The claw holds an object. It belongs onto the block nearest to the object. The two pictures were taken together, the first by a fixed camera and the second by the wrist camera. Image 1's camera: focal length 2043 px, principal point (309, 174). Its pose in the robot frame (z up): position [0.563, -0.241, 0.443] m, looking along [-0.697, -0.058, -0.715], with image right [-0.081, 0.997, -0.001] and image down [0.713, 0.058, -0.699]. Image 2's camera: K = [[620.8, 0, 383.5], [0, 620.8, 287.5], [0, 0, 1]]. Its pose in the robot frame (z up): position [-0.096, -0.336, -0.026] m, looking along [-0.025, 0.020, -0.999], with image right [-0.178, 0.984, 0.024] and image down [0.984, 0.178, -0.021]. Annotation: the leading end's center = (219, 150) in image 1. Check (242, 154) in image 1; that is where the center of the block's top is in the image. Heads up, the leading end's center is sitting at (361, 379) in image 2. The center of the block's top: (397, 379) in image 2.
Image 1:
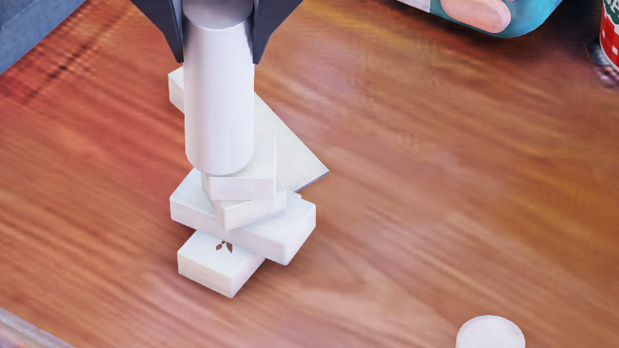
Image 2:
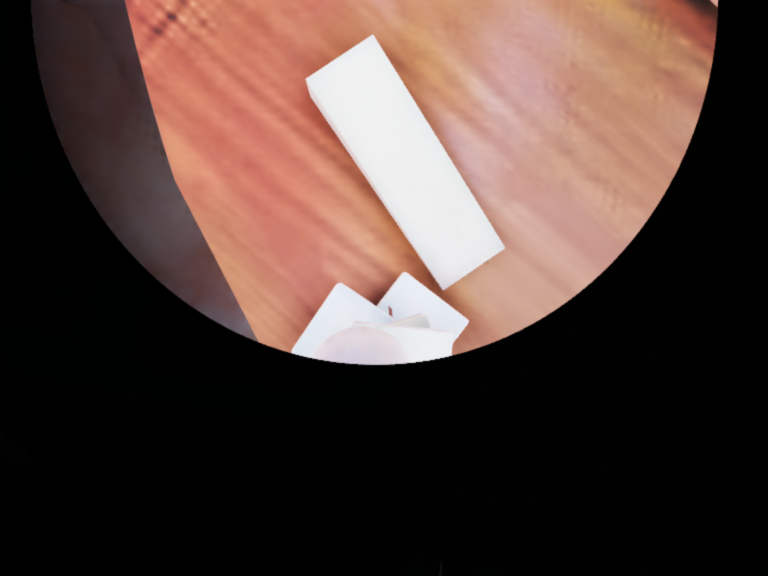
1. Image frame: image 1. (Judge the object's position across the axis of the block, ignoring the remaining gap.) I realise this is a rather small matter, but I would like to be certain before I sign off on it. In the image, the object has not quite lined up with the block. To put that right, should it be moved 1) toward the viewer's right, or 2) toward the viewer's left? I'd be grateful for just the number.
1

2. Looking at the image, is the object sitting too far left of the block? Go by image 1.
Yes

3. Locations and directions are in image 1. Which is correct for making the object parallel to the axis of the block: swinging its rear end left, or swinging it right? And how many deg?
0 degrees

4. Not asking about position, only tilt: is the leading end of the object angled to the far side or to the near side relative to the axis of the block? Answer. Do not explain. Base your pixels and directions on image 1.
far side

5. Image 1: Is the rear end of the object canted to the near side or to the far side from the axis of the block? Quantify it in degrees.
3 degrees to the near side
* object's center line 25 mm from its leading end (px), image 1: (218, 112)
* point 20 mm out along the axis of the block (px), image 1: (241, 121)
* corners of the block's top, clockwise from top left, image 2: (351, 321), (454, 332), (443, 437), (340, 427)
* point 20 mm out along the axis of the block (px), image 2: (401, 389)
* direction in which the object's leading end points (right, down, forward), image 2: [-0.03, -0.04, 1.00]
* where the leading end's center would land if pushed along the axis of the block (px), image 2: (361, 378)
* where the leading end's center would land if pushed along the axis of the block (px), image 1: (219, 155)
